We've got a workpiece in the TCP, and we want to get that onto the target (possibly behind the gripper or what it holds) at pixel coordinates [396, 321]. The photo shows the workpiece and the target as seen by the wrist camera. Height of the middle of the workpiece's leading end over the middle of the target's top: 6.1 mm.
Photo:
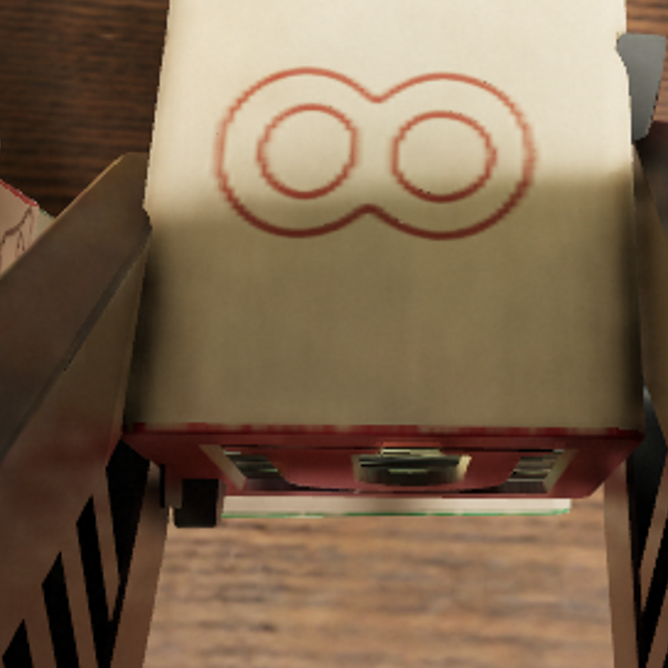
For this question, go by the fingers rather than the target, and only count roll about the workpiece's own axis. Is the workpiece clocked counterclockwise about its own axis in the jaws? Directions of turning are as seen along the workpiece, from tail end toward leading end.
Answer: No
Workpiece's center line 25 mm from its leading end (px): (393, 196)
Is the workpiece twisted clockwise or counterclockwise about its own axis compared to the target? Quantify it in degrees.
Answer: Clockwise, 1°
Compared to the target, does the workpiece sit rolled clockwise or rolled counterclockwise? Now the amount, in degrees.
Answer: Clockwise, 1°
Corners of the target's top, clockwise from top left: (229, 136), (567, 144), (573, 517), (205, 521)
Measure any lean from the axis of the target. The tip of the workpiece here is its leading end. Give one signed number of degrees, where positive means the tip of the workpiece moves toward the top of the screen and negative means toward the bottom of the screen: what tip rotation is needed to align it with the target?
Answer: 10
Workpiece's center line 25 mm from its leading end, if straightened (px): (419, 270)
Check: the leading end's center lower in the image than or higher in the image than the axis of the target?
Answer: Higher
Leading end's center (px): (397, 295)
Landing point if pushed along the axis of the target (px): (393, 300)
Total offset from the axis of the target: 1.7 mm
